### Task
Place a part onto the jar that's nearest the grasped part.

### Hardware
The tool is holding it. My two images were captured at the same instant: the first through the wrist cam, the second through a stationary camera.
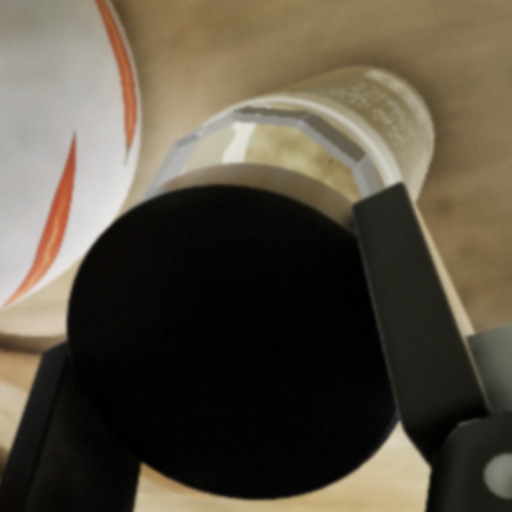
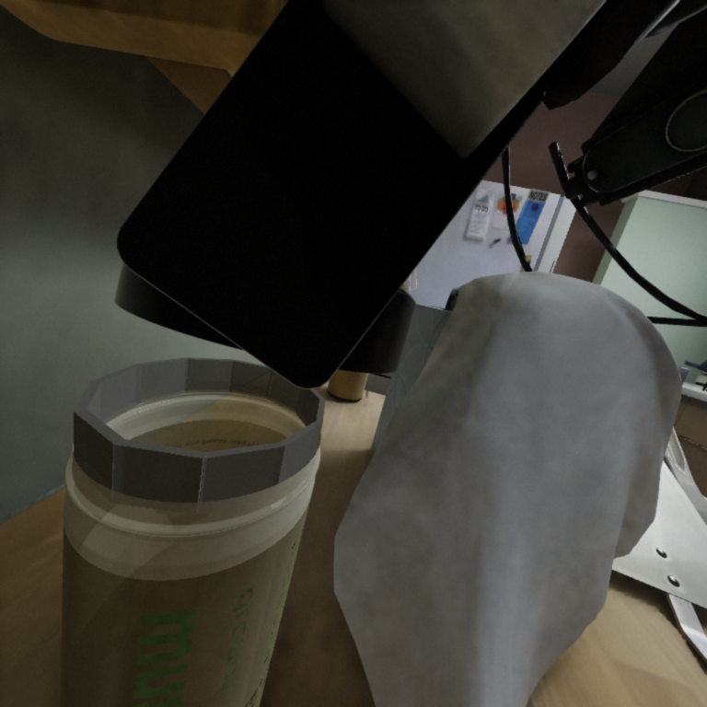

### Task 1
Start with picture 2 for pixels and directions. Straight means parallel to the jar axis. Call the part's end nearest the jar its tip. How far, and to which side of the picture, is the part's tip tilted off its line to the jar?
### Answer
5° to the left
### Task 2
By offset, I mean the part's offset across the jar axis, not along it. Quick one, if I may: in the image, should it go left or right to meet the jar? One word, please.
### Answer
left
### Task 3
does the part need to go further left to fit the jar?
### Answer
yes
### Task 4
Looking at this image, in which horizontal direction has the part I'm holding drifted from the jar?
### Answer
To the right.
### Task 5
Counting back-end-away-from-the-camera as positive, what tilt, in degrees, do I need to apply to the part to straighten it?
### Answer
-5 degrees
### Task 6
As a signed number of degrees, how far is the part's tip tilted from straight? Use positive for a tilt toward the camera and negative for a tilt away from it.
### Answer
+5°
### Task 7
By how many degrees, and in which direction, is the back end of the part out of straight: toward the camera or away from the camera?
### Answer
5°, away from the camera
